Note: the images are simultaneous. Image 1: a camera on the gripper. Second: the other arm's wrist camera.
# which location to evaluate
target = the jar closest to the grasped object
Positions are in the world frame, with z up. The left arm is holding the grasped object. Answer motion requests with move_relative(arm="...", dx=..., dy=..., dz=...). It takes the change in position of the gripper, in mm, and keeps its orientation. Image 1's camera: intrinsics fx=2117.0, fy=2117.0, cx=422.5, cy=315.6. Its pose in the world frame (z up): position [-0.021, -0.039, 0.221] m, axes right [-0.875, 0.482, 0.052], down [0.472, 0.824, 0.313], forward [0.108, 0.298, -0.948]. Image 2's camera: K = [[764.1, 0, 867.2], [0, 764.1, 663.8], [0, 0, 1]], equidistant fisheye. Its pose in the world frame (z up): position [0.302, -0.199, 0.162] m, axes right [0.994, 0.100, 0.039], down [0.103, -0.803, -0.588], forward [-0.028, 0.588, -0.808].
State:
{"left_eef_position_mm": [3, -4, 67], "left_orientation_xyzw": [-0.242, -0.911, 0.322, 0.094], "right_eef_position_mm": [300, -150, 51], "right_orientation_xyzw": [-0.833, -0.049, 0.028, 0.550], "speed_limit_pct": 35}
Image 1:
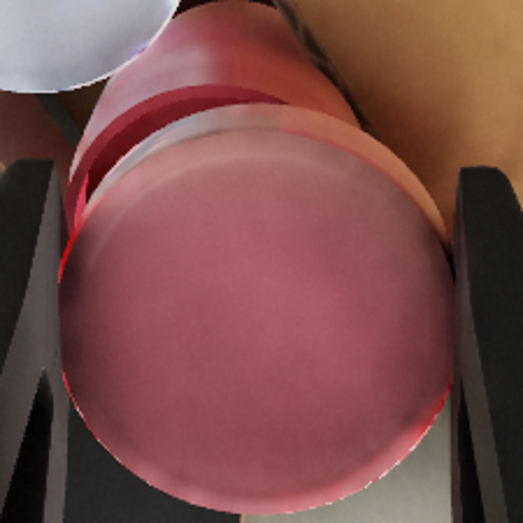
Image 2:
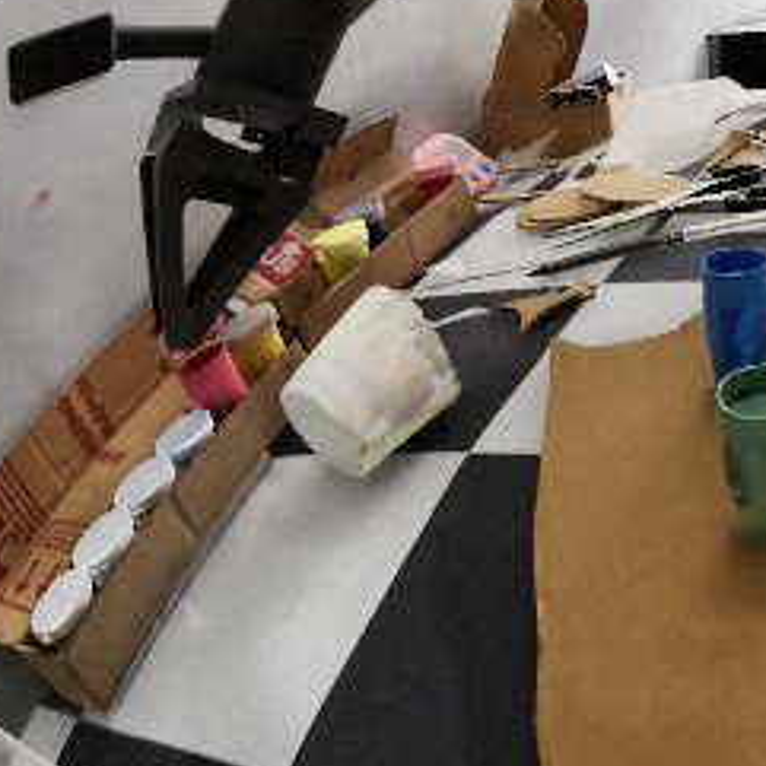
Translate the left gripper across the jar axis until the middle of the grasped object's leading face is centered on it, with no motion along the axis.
move_relative(arm="left", dx=2, dy=-4, dz=0)
